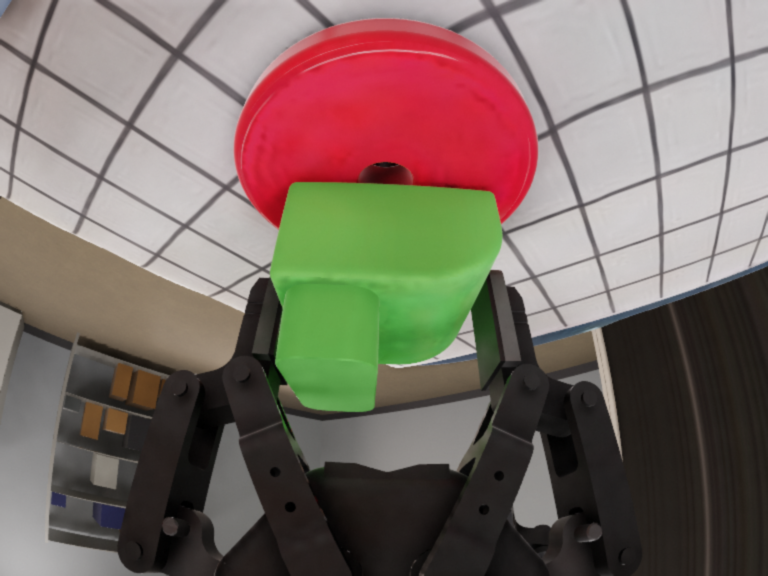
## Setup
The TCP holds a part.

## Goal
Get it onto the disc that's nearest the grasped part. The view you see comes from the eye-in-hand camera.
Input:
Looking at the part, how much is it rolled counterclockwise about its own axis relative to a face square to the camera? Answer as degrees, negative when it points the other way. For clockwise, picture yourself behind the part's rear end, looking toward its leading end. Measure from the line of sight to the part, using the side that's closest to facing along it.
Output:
-3

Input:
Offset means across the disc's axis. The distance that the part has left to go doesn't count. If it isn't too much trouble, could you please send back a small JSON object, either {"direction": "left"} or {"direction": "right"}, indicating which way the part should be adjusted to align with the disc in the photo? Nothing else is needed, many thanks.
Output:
{"direction": "left"}

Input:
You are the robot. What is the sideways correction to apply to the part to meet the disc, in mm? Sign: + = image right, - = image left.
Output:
-0.9 mm

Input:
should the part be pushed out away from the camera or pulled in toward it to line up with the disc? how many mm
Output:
pulled in toward the camera, 30.2 mm

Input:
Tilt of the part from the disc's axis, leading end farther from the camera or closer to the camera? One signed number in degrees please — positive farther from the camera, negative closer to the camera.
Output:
2

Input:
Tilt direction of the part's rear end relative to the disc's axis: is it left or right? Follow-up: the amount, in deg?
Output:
Left, 1°

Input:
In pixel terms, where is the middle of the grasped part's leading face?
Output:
(388, 247)

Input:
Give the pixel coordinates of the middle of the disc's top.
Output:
(385, 183)

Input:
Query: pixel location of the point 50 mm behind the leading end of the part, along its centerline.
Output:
(386, 378)

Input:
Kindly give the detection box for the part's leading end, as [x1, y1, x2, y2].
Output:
[288, 181, 496, 294]

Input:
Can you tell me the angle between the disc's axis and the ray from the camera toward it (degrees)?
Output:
45°

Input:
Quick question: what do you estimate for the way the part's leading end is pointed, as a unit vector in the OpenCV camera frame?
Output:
[0.02, -0.86, 0.51]

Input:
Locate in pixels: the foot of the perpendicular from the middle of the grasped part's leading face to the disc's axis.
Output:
(385, 191)

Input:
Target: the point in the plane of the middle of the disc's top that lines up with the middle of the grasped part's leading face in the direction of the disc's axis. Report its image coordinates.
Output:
(388, 239)

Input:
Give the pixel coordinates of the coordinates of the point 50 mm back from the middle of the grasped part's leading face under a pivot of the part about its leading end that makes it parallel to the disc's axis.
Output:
(387, 380)

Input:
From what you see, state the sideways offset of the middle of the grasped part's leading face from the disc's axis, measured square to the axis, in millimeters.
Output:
30.2 mm
